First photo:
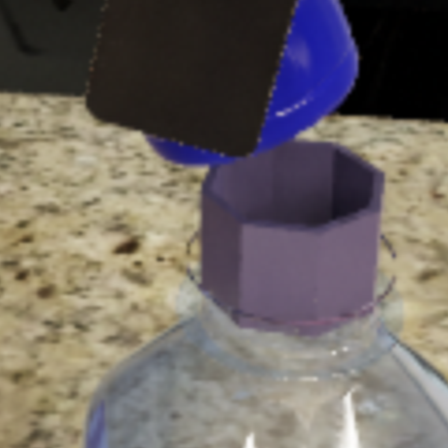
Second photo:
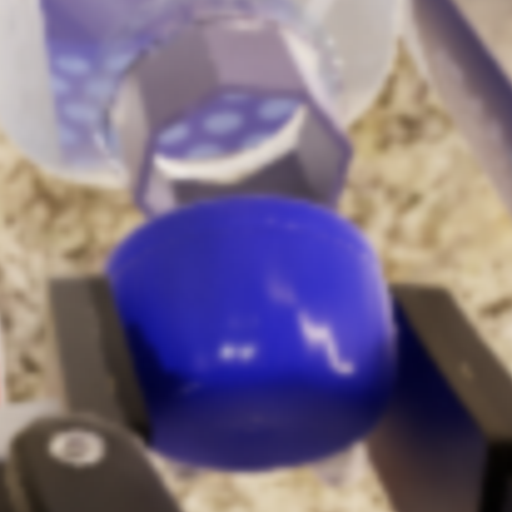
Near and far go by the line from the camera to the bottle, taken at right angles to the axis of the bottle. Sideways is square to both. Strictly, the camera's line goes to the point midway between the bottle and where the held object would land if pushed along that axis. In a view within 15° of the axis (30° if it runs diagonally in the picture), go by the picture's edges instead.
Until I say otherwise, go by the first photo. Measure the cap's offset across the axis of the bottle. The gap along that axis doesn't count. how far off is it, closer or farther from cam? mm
farther, 2.2 mm
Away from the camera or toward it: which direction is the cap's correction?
Toward the camera.
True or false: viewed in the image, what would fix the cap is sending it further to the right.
True
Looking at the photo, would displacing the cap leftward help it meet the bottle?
No
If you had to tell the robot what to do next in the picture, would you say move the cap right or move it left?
I'd say move it right.
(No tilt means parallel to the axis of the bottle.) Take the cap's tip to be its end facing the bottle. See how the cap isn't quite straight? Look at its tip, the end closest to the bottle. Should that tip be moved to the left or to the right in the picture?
Left
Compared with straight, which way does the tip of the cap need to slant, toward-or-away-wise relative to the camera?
Away from the camera
